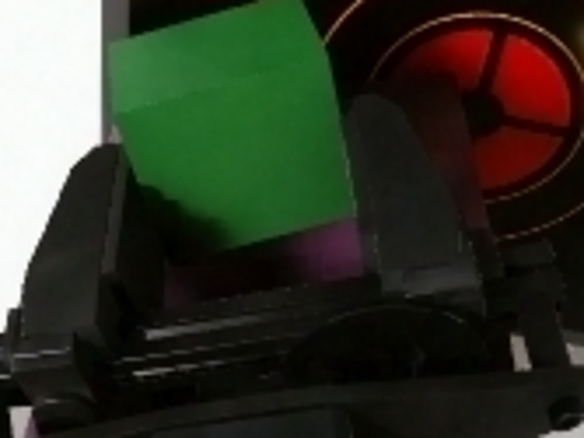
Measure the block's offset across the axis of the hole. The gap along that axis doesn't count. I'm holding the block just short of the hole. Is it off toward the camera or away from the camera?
It's off away from the camera.

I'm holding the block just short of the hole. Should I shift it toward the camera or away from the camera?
I should shift it toward the camera.

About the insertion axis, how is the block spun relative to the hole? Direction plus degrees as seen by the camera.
CCW 12°

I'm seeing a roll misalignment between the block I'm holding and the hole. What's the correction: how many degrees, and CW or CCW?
12° CW

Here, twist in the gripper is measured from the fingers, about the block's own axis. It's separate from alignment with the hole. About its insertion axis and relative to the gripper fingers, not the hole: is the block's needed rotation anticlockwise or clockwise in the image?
clockwise

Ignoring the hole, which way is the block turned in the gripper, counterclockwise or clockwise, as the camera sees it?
It's turned counterclockwise in the gripper.

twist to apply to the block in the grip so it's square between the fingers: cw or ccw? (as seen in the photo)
cw

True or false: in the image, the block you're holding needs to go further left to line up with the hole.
True

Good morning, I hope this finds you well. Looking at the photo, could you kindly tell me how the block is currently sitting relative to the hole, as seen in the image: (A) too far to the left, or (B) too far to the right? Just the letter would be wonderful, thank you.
B

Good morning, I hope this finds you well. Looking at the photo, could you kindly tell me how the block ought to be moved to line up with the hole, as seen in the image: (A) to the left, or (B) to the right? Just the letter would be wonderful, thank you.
A
